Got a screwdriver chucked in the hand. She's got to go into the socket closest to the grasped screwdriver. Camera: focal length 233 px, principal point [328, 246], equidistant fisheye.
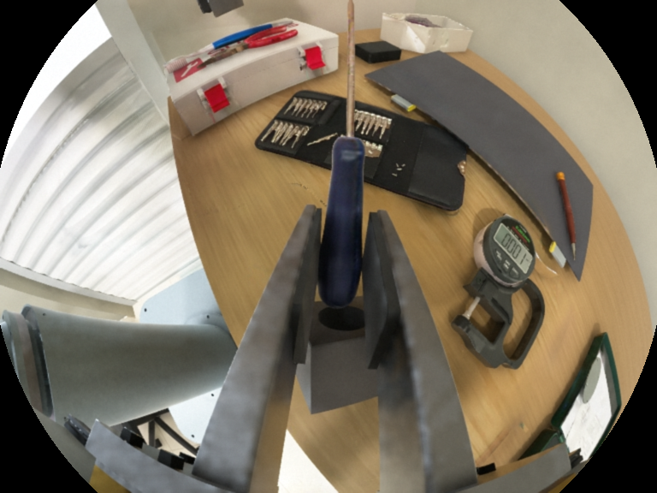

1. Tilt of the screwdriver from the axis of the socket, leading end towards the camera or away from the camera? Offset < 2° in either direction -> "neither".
Away

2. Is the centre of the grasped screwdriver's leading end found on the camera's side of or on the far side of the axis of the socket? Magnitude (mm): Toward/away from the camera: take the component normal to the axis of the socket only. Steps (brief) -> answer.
Leading end at [336, 303], socket at [343, 316]
Gap along the axis ≈ 2.9 mm
Pushed straight in, it lands at [335, 309]
Its miss has a component of 6.8 px away from the camera
Scale that way ≈ 1.05 px/mm
Offset = 6.8 / 1.05 = 6.5 mm
So: 6.5 mm to the far side

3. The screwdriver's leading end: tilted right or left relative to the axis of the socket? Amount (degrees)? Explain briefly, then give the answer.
Leading end at [336, 303]
50 mm back along its center line: [343, 190]
If it were straight, that would be at [342, 190]
The difference has a component of 2.0 px right
At about 2.5 px/mm, that's 2.0 / 2.5 = 0.8 mm
Its back end leans asin(0.8 / 50) = 1° that way, so its leading end points left
So: 1° left
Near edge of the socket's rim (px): [343, 330]
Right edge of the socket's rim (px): [369, 318]
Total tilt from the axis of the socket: 5°
